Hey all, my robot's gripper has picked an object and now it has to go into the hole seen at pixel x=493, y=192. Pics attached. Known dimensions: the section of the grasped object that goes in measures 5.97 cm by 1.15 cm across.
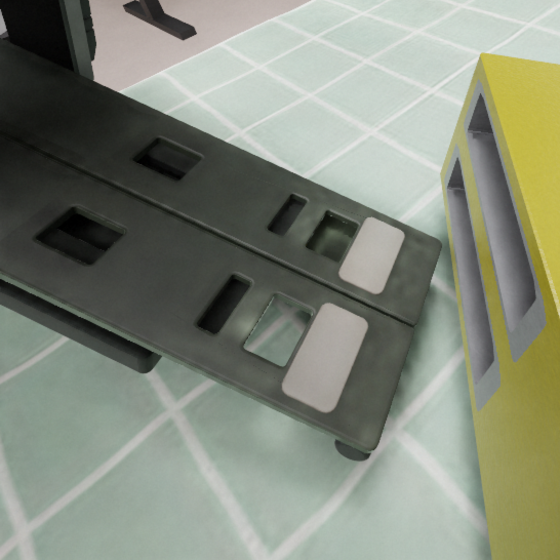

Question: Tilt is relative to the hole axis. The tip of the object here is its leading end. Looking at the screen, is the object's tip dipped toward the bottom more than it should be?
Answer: Yes
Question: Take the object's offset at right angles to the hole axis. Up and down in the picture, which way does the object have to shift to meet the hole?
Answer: Up
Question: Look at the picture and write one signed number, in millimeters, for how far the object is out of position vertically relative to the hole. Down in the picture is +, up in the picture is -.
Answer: +35.1 mm
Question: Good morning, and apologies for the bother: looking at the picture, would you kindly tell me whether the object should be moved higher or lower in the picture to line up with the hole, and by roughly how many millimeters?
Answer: Higher, by 35.1 mm
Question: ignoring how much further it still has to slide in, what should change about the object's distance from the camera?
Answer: make it closer
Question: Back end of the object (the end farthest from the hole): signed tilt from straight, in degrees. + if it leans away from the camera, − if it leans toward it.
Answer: 7°
